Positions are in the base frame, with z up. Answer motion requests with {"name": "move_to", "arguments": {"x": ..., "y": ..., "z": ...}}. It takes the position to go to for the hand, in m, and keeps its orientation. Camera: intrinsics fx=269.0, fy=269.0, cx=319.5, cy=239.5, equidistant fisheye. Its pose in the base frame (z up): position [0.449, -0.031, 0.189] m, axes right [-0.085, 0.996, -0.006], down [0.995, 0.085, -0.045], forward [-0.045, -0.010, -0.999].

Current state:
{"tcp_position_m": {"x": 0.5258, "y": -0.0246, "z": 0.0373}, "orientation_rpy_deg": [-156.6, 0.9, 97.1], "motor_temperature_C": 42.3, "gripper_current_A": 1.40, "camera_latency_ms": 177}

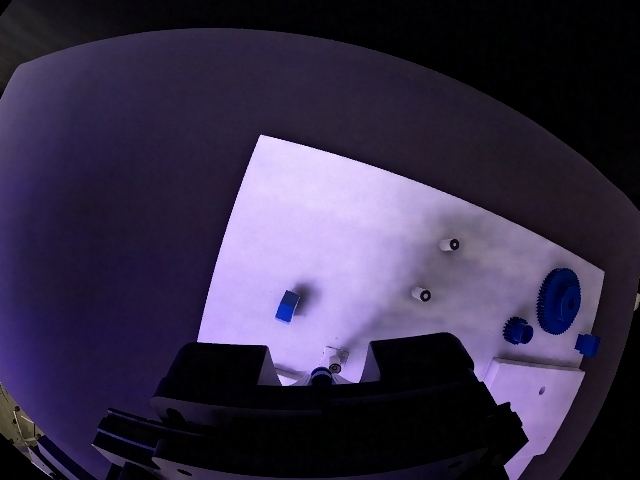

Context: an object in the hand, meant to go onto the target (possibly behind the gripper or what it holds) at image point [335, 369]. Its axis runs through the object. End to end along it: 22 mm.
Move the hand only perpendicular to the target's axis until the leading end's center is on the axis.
{"name": "move_to", "arguments": {"x": 0.5228, "y": -0.0161, "z": 0.0373}}
